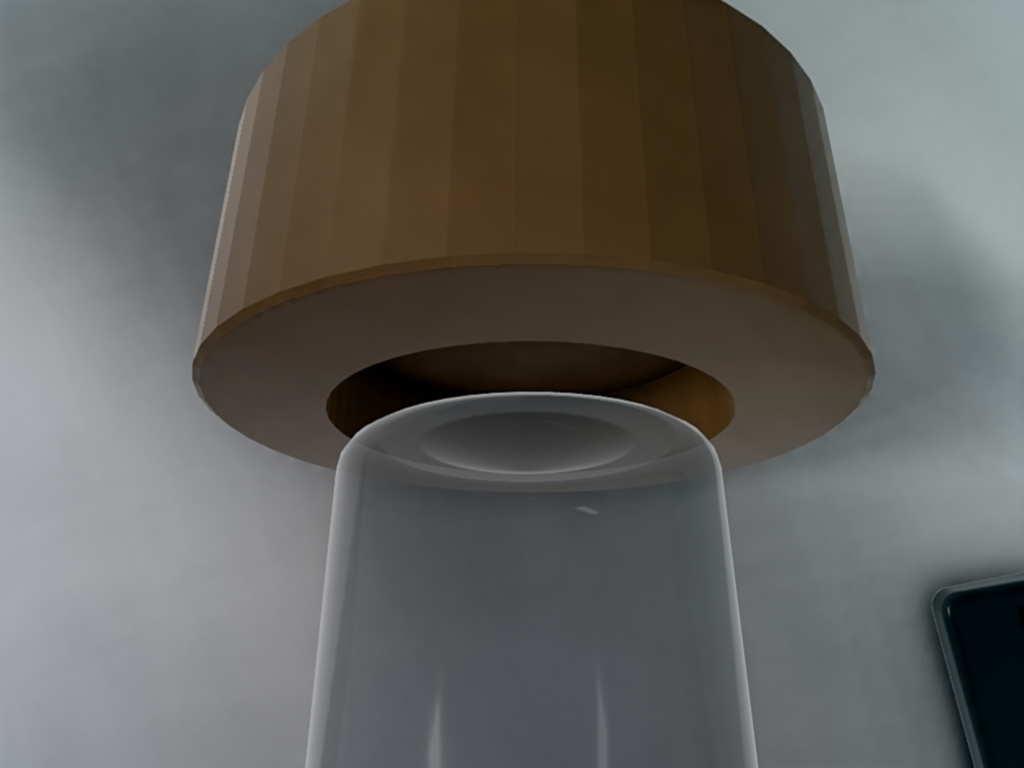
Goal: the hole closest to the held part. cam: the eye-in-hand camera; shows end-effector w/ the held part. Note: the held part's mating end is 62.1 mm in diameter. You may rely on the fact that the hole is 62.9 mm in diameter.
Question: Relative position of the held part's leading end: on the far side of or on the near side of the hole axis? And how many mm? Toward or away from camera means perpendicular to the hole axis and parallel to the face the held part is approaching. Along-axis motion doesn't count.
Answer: 8 mm to the far side
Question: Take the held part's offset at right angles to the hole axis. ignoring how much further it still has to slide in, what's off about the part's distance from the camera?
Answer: it's too far
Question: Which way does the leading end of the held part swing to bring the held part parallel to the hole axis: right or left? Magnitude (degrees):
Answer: 1° right
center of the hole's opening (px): (529, 424)
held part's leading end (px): (527, 447)
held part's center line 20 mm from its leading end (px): (528, 568)
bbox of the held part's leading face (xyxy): [355, 384, 702, 486]
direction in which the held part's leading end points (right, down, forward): [0.00, -0.93, 0.37]
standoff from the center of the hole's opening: 1 mm
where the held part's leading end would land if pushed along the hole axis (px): (527, 439)
